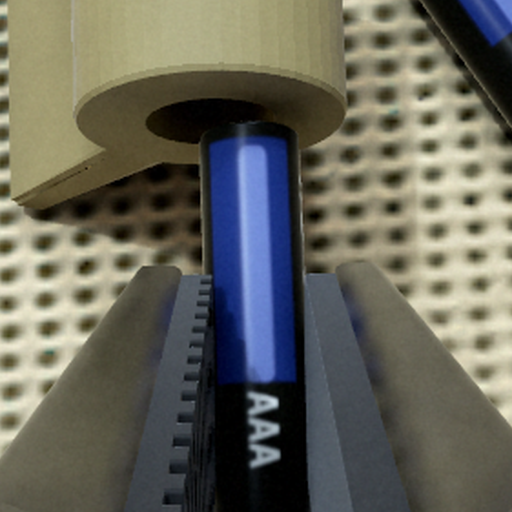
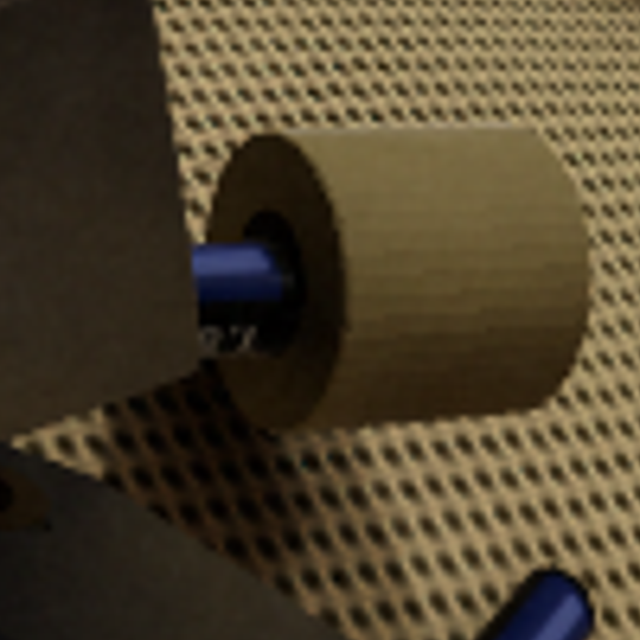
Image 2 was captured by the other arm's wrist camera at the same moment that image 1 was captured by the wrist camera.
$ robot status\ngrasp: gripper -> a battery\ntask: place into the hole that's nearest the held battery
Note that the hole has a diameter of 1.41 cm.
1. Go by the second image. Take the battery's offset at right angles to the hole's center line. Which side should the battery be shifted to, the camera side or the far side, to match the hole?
The far side, 4 mm.

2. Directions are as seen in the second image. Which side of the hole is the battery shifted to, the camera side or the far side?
The camera side, 4 mm.
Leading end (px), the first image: [248, 134]
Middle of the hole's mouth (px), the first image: [211, 122]
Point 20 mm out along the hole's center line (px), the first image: [217, 305]
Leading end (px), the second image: [273, 297]
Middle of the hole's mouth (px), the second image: [269, 282]
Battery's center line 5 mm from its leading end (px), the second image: [232, 299]
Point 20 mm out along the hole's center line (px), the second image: [99, 291]
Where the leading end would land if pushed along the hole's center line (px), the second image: [291, 296]
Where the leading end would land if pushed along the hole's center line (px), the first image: [248, 114]
